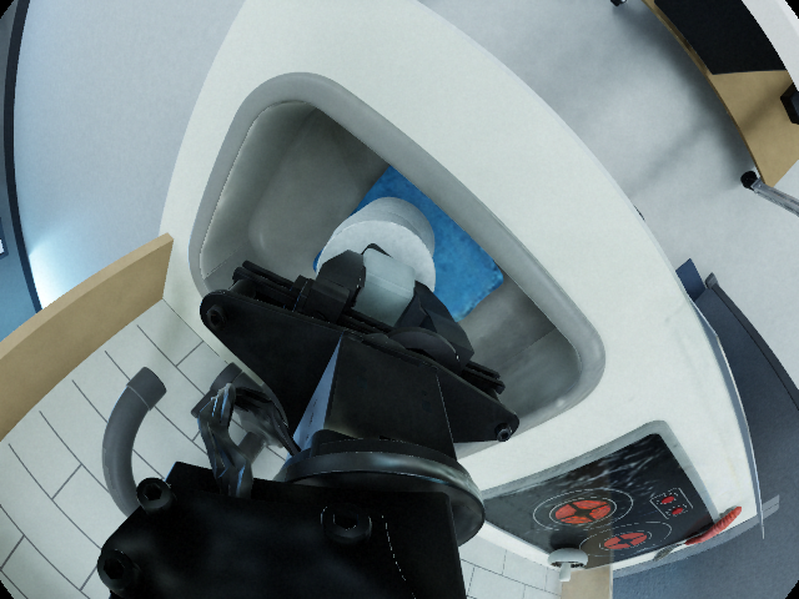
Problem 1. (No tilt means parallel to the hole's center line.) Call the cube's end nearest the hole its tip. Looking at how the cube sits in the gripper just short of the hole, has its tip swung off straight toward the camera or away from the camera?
Its tip has swung 10.7° toward the camera.
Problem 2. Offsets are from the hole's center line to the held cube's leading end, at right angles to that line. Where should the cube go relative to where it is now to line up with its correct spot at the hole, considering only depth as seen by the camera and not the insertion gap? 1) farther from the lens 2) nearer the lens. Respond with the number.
1
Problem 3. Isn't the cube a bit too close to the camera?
Yes
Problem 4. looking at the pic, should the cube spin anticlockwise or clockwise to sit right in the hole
clockwise
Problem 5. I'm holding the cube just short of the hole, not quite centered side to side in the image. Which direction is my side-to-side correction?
Leftward.
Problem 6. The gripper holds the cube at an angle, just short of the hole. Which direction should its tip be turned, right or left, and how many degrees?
Left, 6.3 degrees
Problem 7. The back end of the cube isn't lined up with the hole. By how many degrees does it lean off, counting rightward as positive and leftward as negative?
-6.3°
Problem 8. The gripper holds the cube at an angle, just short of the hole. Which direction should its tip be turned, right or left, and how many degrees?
Left, 6.3 degrees
